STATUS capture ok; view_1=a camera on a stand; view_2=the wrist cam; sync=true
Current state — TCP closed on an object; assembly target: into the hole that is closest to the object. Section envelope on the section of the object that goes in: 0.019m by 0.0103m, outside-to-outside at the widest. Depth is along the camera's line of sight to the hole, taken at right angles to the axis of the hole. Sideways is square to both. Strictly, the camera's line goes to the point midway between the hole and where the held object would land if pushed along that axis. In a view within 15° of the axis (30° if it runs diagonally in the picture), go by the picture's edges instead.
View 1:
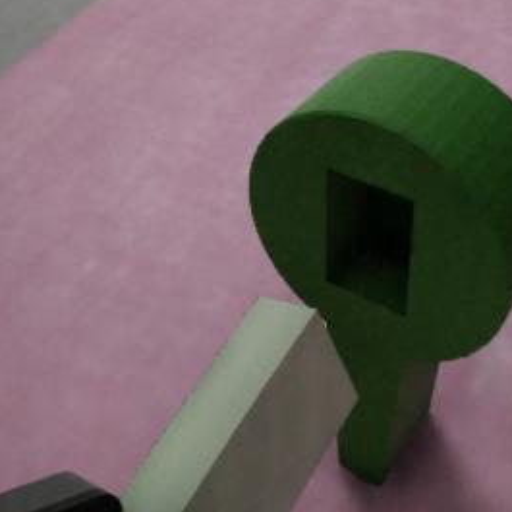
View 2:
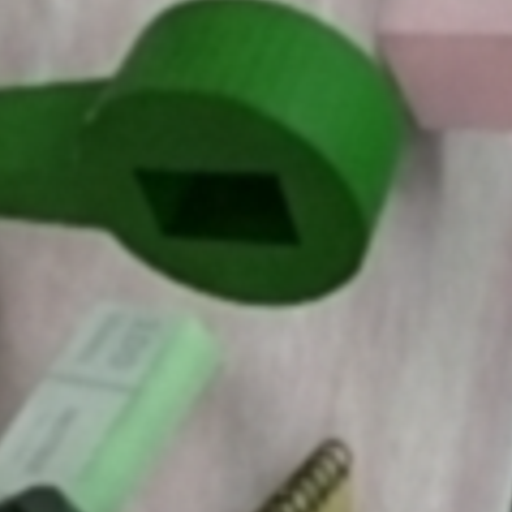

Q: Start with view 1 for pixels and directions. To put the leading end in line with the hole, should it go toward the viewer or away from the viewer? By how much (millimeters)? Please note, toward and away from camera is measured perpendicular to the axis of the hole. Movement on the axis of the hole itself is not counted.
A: 0.4 mm toward
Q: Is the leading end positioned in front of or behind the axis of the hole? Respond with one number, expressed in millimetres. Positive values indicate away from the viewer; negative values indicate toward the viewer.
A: 0.4
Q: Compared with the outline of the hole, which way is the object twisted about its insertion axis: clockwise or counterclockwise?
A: It's twisted counterclockwise.
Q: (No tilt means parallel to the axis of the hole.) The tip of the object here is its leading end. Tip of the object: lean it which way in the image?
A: Right
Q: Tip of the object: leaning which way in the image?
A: Left
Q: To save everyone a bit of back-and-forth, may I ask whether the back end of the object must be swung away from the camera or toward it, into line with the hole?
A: Toward
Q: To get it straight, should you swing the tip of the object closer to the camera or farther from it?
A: farther
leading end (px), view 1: (309,347)
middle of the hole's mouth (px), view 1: (366,243)
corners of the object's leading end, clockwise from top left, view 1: (258,295), (316,309), (359,397), (303,380)
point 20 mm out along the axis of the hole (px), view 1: (297,324)
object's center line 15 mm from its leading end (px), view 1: (255,439)
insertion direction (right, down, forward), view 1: [0.57, -0.44, 0.70]
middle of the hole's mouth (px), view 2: (216,207)
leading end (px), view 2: (160,326)
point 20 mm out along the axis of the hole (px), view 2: (168,308)
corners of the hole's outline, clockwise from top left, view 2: (131,168), (277,174), (302,246), (163,237)
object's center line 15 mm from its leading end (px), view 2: (106,411)
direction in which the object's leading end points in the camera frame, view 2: [0.48, -0.79, 0.38]
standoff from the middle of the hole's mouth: 21.3 mm
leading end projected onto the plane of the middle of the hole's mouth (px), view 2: (211,219)
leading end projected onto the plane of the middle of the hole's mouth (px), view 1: (381,258)
